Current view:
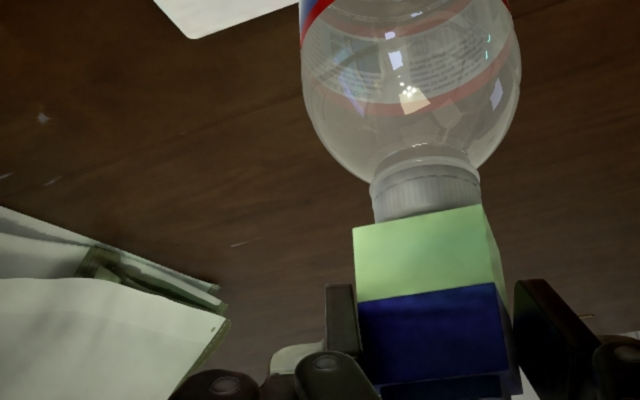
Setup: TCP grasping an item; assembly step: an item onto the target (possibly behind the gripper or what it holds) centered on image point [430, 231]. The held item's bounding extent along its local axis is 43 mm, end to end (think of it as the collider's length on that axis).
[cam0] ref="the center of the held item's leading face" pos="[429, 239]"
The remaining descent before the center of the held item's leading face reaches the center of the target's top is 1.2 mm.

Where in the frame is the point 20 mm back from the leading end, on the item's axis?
[438, 314]

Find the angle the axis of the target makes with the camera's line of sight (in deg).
65

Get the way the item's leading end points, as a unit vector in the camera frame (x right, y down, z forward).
[-0.04, -0.89, 0.45]

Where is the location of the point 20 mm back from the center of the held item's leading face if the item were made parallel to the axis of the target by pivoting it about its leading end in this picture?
[439, 313]

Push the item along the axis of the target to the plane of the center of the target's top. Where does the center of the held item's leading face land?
[428, 235]

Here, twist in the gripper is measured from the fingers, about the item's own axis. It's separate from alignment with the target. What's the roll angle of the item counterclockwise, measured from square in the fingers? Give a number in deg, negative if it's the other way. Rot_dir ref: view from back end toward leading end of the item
21

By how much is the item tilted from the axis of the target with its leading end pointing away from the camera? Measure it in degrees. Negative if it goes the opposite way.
-1
